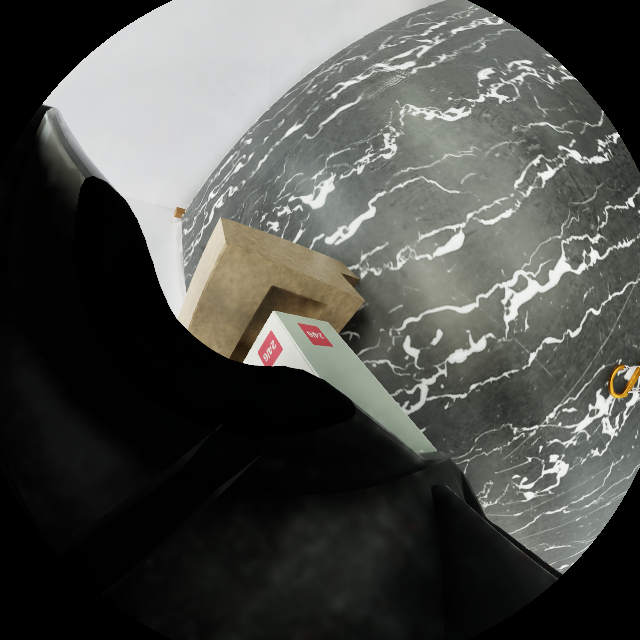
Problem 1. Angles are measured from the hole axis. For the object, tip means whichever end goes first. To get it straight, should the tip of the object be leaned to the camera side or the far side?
Lean it 2.4° to the far side.
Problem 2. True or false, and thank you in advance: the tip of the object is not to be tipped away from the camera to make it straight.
False
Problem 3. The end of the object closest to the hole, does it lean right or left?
It leans left.
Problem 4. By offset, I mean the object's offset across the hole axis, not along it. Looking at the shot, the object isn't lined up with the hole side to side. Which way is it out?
Left
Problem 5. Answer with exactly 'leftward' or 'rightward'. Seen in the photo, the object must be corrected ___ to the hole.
rightward
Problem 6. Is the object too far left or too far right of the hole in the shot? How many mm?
Left, 4.2 mm
